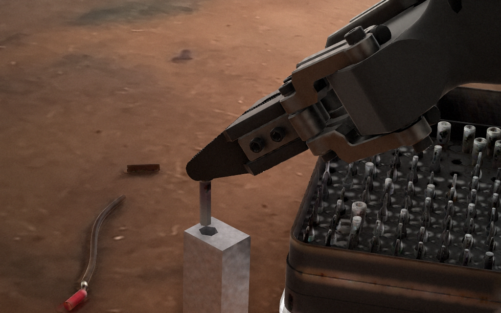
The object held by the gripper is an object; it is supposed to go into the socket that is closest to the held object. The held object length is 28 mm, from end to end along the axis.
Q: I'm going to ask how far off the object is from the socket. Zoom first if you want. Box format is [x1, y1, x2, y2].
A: [160, 140, 260, 240]
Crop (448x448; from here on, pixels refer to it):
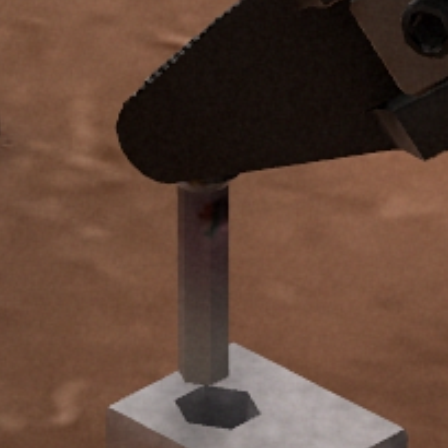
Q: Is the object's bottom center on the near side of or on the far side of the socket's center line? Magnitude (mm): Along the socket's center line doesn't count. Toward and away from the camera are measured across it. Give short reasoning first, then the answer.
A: Bottom at [203, 373], socket at [217, 407]
Gap along the axis ≈ 2.5 mm
Pushed straight in, it lands at [203, 397]
Its miss has a component of 9.3 px to the far side
Scale that way ≈ 5.92 px/mm
Offset = 9.3 / 5.92 = 1.6 mm
Answer: 1.6 mm to the far side
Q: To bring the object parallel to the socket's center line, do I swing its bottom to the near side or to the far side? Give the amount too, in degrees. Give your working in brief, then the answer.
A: Bottom at [203, 373]
10 mm back along its center line: [203, 273]
If it were straight, that would be at [205, 275]
The difference has a component of 2.2 px to the far side
At about 5.75 px/mm, that's 2.2 / 5.75 = 0.4 mm
Its rear end leans asin(0.4 / 10) = 2° that way, so its bottom points to the near side
Answer: 2° to the far side
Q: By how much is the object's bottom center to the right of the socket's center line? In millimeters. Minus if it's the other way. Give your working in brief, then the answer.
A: Bottom at [203, 373], socket at [217, 407]
Gap along the axis ≈ 2.5 mm
Pushed straight in, it lands at [203, 397]
Its miss has a component of 14.5 px left
Scale that way ≈ 11.41 px/mm
Offset = 14.5 / 11.41 = 1.3 mm
Answer: -1.3
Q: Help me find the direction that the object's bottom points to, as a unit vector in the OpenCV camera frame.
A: [-0.01, 0.90, 0.44]
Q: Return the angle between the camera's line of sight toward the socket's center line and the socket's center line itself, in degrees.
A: 59
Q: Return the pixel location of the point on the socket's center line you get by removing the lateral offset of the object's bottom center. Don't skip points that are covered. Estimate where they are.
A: [218, 382]
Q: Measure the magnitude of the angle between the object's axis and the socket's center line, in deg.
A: 2
